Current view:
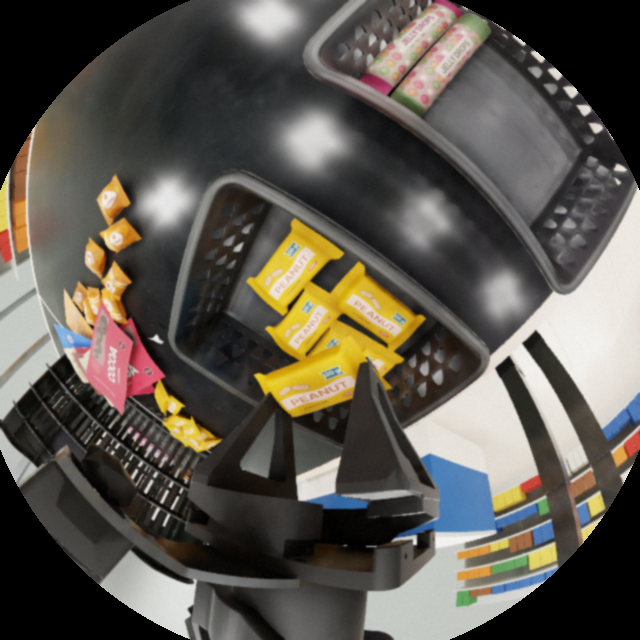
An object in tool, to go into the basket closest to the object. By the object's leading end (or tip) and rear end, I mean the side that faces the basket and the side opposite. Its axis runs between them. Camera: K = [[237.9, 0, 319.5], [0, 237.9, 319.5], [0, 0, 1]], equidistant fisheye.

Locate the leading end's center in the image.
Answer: [318, 377]
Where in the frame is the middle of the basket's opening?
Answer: [306, 360]
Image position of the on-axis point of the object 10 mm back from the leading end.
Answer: [315, 389]
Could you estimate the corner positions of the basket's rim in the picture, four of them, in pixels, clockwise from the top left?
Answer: [221, 176], [487, 363], [354, 451], [172, 348]
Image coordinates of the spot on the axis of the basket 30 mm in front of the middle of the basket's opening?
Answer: [293, 396]
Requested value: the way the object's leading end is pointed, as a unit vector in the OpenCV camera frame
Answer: [0.16, -0.51, 0.84]
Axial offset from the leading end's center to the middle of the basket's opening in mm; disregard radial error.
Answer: 9.5 mm
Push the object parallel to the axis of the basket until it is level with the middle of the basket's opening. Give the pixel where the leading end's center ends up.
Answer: [321, 366]
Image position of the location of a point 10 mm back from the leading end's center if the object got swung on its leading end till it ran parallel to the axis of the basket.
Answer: [314, 389]
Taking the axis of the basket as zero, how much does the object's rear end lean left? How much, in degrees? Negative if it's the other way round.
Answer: -1
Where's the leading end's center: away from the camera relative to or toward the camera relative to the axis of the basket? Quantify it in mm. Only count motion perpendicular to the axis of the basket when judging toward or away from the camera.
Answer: Away, 1.0 mm
